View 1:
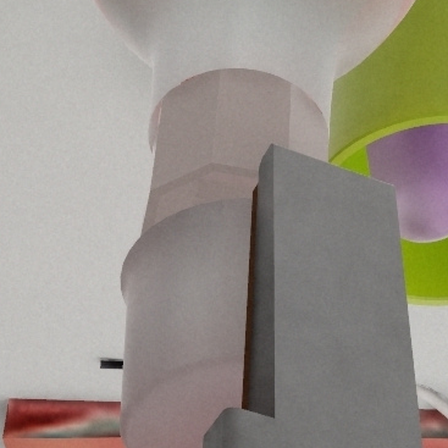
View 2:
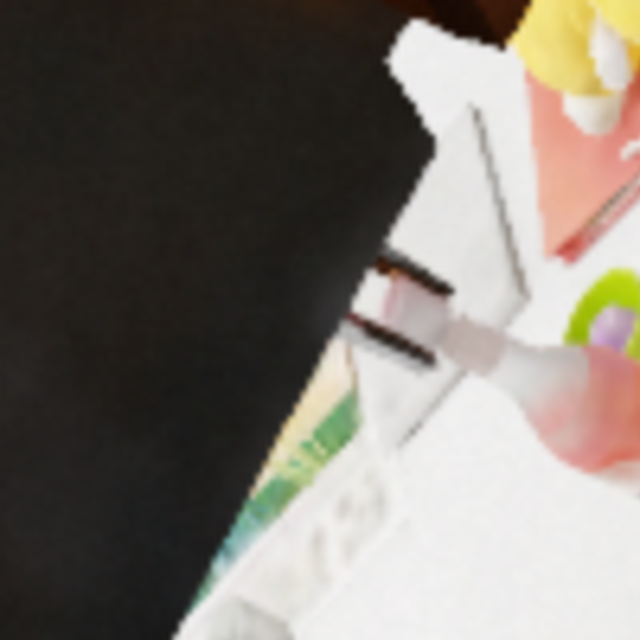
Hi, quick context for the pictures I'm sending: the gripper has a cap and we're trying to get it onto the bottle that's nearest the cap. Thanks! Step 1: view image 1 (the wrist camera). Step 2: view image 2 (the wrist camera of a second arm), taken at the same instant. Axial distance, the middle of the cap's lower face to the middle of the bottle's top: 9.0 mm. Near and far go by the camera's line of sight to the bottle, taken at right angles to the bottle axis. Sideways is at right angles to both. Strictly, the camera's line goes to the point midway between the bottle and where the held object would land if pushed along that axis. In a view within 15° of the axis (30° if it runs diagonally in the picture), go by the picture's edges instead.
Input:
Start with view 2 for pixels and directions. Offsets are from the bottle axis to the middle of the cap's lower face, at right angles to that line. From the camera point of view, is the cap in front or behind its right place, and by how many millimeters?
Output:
Behind, 1.7 mm

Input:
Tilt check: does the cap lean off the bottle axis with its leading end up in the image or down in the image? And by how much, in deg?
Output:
up, 2.1 deg

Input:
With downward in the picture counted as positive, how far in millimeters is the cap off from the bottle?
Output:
+1.8 mm

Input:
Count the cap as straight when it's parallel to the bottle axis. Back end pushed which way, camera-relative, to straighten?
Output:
Toward the camera.

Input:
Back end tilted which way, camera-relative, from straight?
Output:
Away from the camera.

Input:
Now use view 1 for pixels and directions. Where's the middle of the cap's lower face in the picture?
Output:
[247, 285]

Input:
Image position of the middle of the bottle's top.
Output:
[231, 231]

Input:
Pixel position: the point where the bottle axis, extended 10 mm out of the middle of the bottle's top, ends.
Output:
[226, 290]

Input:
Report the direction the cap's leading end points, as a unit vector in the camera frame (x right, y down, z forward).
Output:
[0.02, -0.76, 0.64]

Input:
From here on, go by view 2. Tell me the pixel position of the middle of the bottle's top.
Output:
[455, 335]

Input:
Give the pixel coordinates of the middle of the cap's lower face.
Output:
[435, 328]

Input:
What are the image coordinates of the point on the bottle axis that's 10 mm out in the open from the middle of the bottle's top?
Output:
[436, 325]

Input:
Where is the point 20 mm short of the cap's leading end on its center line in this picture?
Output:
[394, 307]

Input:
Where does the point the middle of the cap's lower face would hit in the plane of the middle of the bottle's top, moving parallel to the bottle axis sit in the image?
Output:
[452, 338]

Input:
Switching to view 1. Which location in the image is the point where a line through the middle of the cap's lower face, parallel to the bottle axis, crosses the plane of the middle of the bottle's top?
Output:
[250, 232]
